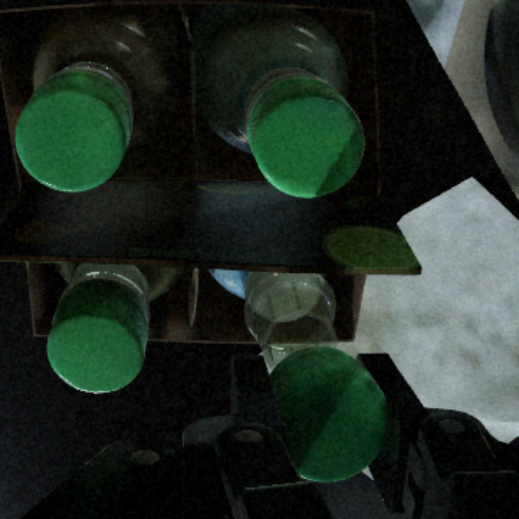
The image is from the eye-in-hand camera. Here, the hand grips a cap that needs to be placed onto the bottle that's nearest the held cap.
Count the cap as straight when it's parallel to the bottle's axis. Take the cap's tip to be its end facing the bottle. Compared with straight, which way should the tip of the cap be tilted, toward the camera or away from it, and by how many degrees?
Toward the camera, 17°
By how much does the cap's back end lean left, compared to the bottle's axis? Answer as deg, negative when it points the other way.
-6
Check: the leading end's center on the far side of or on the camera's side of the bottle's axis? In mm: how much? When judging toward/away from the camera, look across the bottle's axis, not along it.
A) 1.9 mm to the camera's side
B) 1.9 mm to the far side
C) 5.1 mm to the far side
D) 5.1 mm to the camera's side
A
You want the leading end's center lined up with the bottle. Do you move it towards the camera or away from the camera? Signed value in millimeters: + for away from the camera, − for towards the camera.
1.9
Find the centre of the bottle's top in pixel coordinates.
[299, 343]
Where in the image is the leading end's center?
[316, 399]
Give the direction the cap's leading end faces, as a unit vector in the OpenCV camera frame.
[0.00, -0.22, 0.98]
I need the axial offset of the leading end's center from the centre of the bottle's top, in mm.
26.8
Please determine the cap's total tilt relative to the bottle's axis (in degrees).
18
